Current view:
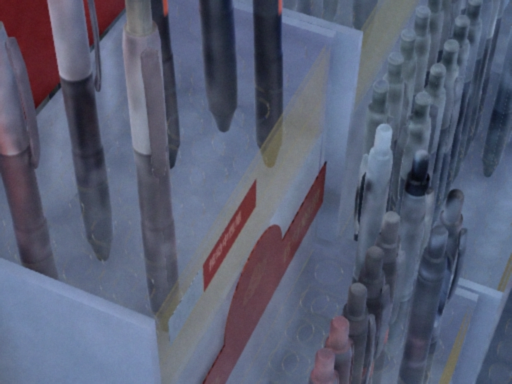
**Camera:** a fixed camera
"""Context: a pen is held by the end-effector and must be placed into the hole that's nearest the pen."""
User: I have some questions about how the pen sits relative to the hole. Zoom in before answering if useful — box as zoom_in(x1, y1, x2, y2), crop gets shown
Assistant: zoom_in(140, 50, 280, 190)
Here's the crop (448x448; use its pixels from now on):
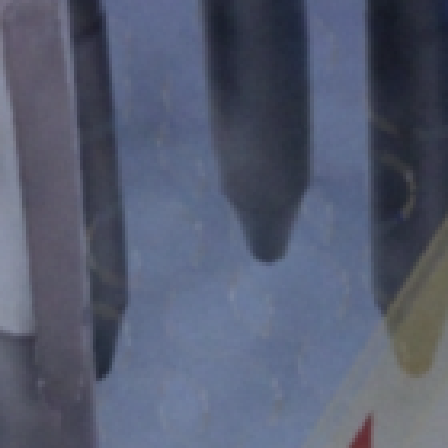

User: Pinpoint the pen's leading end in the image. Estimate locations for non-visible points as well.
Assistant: (269, 255)

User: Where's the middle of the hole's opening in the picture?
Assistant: (290, 287)

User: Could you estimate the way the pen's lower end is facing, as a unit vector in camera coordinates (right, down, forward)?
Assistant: [0.02, 0.59, 0.81]

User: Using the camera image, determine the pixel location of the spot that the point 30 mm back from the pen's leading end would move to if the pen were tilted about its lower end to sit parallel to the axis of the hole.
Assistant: (272, 46)

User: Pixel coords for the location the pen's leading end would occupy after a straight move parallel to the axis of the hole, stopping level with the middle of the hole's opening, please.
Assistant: (268, 281)

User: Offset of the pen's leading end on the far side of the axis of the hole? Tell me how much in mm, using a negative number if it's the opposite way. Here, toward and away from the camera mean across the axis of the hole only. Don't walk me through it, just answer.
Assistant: 0.7

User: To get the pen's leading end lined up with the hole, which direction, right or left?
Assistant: right

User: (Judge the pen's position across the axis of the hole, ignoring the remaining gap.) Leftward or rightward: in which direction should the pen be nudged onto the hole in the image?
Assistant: Rightward

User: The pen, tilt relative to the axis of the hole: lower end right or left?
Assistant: right

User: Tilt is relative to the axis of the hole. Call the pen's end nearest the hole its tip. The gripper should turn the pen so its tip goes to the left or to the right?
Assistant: So the tip goes to the left.

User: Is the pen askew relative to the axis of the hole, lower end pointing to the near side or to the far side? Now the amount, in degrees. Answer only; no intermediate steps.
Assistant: far side, 5 deg
